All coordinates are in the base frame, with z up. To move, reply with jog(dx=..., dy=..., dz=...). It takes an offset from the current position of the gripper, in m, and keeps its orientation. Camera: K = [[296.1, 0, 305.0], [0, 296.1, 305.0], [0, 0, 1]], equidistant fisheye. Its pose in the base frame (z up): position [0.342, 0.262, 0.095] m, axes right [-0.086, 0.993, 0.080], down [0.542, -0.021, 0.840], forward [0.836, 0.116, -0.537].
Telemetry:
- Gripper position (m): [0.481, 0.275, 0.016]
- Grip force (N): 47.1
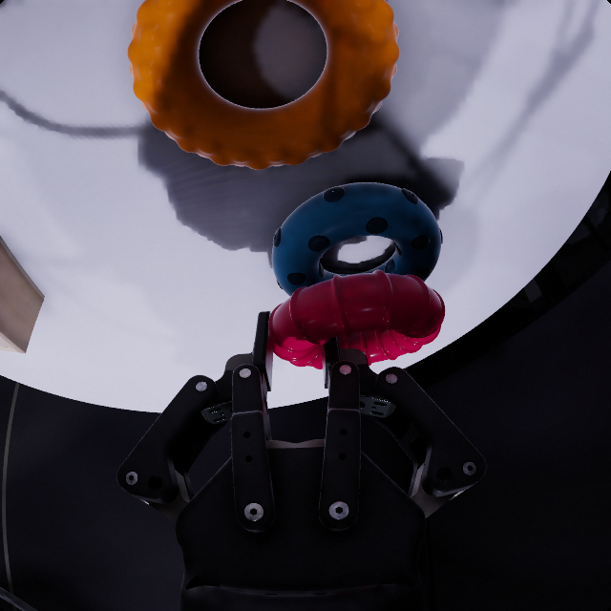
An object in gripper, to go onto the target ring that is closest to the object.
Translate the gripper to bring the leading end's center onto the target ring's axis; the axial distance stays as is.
jog(dx=-0.015, dy=0.004, dz=0.000)
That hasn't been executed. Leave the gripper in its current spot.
jog(dx=0.000, dy=0.000, dz=0.000)
